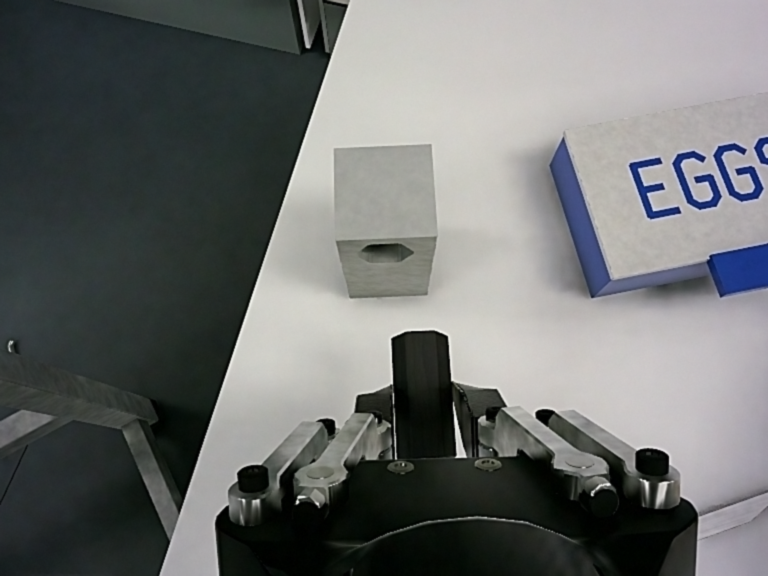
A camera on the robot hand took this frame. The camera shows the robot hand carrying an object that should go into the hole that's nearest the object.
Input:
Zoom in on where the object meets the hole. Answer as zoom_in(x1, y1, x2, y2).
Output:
zoom_in(260, 230, 560, 530)
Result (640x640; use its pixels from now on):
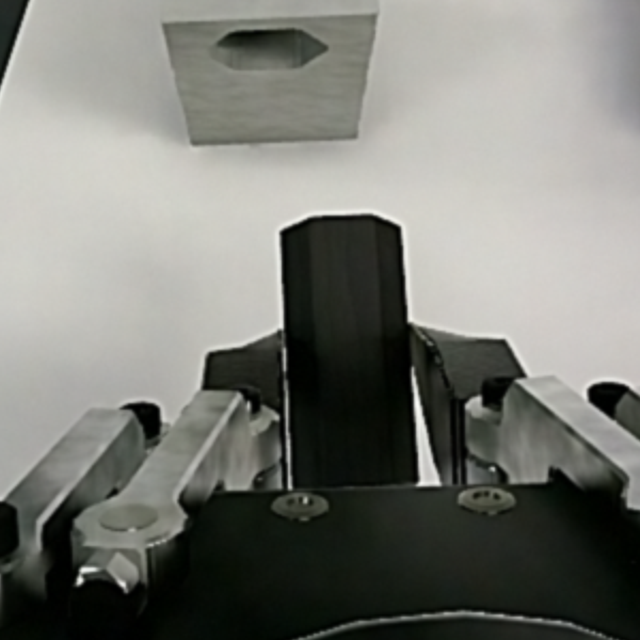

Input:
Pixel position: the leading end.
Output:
(340, 226)

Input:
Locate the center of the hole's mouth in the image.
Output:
(266, 50)

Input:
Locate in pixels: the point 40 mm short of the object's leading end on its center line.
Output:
(353, 452)

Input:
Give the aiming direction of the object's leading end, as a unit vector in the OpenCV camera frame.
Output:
[-0.04, -0.96, 0.29]

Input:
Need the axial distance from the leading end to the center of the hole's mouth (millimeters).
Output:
35 mm

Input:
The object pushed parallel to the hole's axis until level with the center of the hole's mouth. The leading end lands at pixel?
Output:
(329, 46)

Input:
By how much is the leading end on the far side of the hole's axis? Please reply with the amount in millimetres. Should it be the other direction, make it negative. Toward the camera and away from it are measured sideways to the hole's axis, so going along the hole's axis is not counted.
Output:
0

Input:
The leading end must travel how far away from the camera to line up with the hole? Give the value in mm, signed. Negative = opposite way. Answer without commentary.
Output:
0

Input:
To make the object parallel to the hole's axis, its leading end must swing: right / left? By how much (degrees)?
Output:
0°

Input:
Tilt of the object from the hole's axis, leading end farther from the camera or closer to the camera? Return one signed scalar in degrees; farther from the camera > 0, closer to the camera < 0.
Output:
-1
